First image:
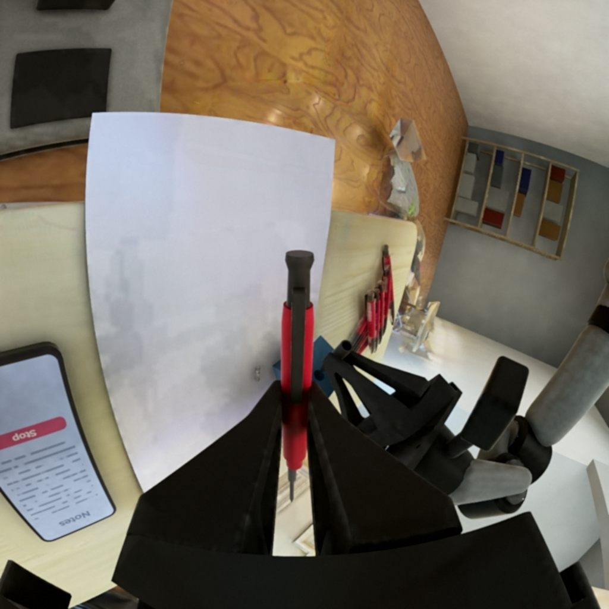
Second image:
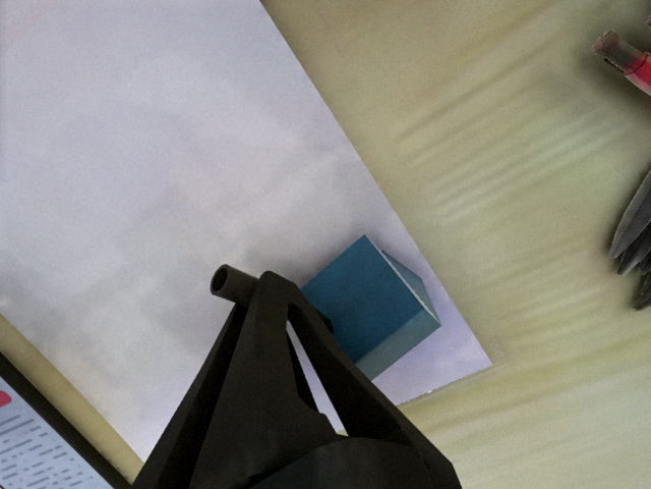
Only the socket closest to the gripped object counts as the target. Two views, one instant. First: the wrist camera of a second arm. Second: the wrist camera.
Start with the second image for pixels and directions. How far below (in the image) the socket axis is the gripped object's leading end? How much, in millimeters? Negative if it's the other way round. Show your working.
Leading end at (327, 322), socket at (321, 331)
Gap along the axis ≈ 0.3 mm
Pushed straight in, it lands at (328, 322)
Its miss has a component of 10.4 px toward the top of the picture
Scale that way ≈ 2.52 px/mm
Offset = 10.4 / 2.52 = 4.1 mm
=> -4.1
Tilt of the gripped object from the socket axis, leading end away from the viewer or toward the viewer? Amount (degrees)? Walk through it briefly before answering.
Leading end at (327, 322)
50 mm back along its center line: (225, 281)
If it were straight, that would be at (247, 278)
The difference has a component of 20.5 px away from the viewer
At about 2.13 px/mm, that's 20.5 / 2.13 = 9.6 mm
Its rear end leans asin(9.6 / 50) = 11° that way, so its leading end points toward the viewer
=> Toward, 11°
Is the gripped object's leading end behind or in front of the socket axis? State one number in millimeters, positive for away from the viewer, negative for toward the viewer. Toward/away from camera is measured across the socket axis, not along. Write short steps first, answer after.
The second image: leading end at (327, 322), socket at (321, 331)
The first image: leading end at (320, 371), socket at (319, 375)
Let g be the gap along the axis, d the offset away from the second image's camera, and s the offset downward in the second image
s ≈ -4.1 mm
In the second image it looks -0.9 mm out along the axis: 0.56 g + 0.83 d + 0.02 s = -0.9
In the first image it looks 3.1 mm out along the axis: 0.67 g - 0.49 d - 0.57 s = 3.1
Solving: g = 0.3 mm, d = -1.2 mm
=> -1.2
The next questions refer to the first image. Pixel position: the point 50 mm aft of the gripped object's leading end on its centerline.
(345, 346)
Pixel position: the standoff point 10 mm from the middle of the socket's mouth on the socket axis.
(325, 370)
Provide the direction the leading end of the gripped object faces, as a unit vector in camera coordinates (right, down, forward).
[-0.33, 0.56, 0.76]
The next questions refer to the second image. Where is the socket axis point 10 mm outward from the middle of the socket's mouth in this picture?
(308, 324)
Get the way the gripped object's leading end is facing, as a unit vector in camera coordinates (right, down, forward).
[0.67, 0.40, 0.63]
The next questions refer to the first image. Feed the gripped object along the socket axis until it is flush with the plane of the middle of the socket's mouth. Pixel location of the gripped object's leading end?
(320, 371)
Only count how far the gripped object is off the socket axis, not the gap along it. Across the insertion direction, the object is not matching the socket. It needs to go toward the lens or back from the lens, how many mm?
Toward the lens, 3.9 mm.
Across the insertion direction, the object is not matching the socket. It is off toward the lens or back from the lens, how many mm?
Back from the lens, 3.9 mm.
